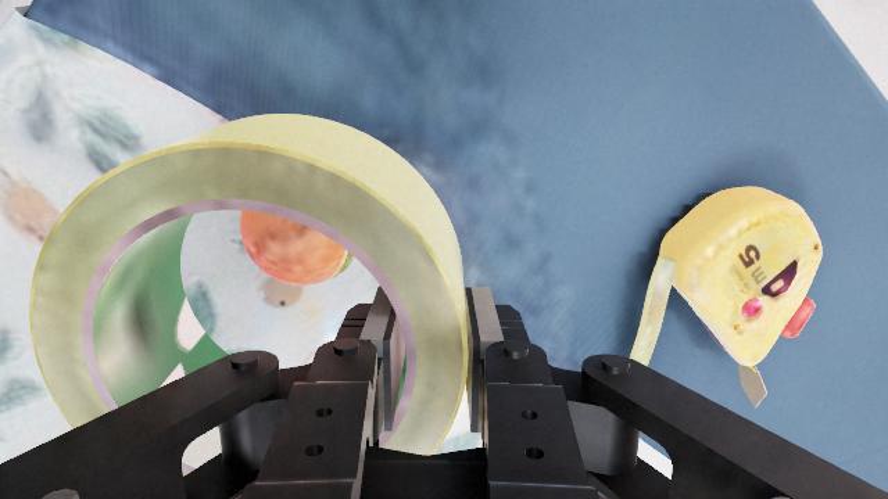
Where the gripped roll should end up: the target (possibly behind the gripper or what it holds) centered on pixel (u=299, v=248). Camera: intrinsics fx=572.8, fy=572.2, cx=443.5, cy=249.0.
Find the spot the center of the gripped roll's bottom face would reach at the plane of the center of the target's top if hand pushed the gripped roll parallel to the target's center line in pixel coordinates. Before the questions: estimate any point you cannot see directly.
(304, 241)
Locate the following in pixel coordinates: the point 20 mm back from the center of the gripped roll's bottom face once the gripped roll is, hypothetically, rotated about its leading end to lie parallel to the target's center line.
(294, 311)
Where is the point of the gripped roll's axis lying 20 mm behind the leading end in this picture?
(281, 308)
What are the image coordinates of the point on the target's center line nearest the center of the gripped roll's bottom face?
(293, 288)
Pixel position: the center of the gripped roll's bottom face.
(299, 280)
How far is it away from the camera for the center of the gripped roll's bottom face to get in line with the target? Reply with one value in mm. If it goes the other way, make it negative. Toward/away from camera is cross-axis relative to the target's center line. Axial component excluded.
2.8
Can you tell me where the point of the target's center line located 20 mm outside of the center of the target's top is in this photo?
(295, 271)
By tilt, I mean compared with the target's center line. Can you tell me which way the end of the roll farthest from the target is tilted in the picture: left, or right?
Left
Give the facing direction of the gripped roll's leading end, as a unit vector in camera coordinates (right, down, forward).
[0.01, -0.35, 0.94]
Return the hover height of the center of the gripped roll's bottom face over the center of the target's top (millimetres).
32.4
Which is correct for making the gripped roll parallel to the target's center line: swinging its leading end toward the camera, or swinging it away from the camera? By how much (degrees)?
1° toward
